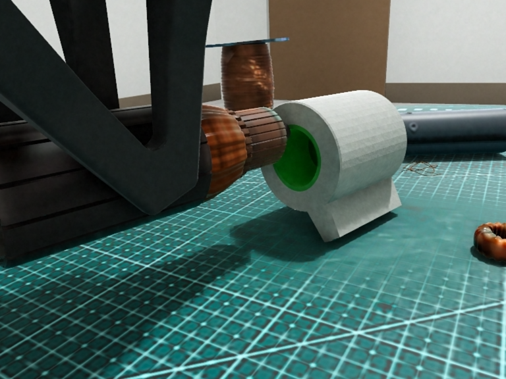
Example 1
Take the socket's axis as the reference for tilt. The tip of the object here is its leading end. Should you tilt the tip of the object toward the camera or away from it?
toward
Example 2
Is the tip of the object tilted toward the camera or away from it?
away
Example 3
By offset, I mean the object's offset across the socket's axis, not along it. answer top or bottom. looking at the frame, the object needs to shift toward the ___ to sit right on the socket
bottom
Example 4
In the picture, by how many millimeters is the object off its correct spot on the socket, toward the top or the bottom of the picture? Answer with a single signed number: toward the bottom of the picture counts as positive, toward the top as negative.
-10 mm
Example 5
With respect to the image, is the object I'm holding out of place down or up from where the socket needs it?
up
